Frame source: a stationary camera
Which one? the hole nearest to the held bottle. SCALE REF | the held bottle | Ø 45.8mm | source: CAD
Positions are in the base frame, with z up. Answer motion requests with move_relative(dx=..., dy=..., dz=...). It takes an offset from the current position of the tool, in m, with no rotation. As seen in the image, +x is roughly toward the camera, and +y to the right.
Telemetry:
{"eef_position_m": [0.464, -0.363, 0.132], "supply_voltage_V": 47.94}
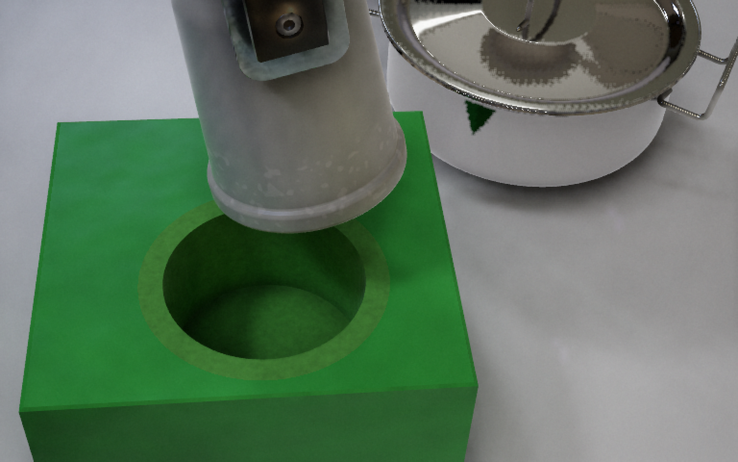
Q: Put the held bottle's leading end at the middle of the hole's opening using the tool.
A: move_relative(dx=0.016, dy=-0.011, dz=-0.019)
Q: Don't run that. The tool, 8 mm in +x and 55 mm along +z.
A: move_relative(dx=0.008, dy=0.000, dz=0.055)
